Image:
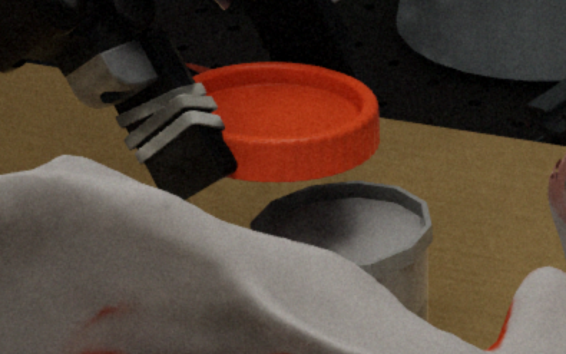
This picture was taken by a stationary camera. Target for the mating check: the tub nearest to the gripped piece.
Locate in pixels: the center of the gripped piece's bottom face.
(273, 138)
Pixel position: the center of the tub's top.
(340, 223)
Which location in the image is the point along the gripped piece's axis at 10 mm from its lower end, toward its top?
(273, 100)
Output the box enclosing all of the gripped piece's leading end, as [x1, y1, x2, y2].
[166, 97, 379, 183]
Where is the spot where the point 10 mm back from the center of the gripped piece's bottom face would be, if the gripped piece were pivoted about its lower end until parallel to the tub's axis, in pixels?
(269, 101)
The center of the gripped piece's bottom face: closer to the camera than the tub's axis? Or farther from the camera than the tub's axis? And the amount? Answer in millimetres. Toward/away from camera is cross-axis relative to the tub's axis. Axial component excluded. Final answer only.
3 mm farther
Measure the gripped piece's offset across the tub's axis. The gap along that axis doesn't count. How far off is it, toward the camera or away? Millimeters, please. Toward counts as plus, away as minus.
-3 mm
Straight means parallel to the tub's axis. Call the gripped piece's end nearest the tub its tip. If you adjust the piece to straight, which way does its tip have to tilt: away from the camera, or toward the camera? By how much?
Away from the camera, 2 degrees
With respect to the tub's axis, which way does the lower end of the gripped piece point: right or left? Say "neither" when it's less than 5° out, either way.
Left
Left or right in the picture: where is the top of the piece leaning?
Right
